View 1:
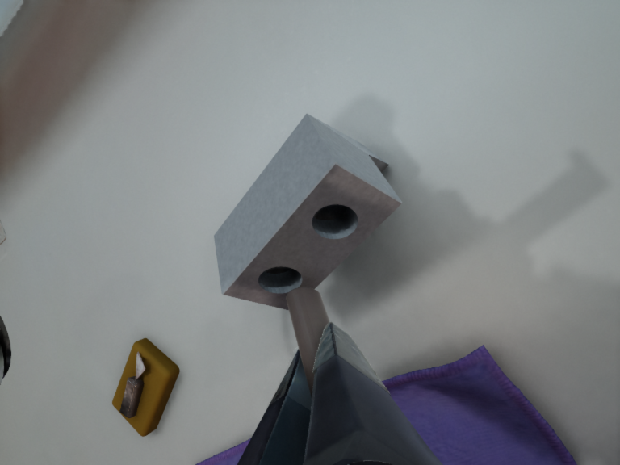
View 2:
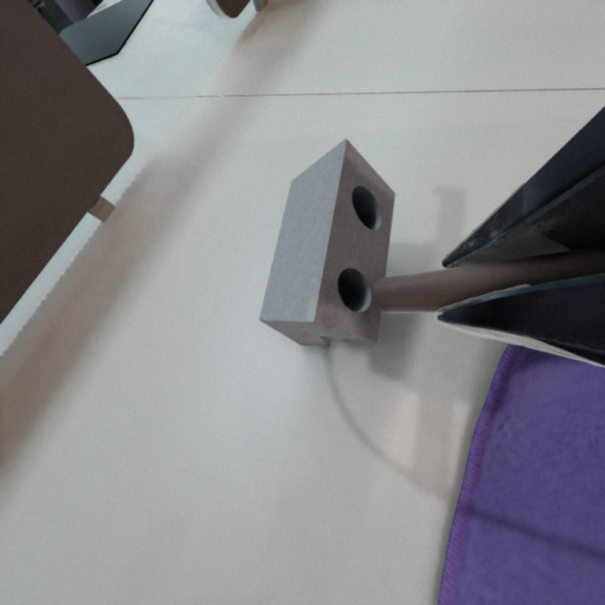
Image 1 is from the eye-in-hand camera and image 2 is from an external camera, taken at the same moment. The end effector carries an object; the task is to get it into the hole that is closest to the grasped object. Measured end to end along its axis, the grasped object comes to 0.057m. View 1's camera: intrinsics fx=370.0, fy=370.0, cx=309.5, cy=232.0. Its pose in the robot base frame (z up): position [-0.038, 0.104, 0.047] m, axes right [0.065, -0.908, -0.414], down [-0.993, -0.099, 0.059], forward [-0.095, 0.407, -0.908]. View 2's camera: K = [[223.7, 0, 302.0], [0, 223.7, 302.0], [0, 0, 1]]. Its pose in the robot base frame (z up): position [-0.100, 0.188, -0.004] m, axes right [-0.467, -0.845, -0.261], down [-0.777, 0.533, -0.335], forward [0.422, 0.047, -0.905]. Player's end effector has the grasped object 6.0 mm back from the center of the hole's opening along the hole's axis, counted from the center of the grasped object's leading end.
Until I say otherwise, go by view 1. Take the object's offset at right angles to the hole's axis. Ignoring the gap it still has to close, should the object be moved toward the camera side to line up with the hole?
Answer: Yes
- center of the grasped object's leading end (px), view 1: (303, 296)
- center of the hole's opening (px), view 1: (280, 280)
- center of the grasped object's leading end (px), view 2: (385, 295)
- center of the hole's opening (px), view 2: (355, 290)
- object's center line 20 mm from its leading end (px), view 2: (446, 291)
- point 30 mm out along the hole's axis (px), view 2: (451, 280)
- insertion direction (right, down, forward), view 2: [-0.63, 0.04, 0.78]
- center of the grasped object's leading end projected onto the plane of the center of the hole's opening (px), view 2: (371, 296)
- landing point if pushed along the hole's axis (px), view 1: (299, 285)
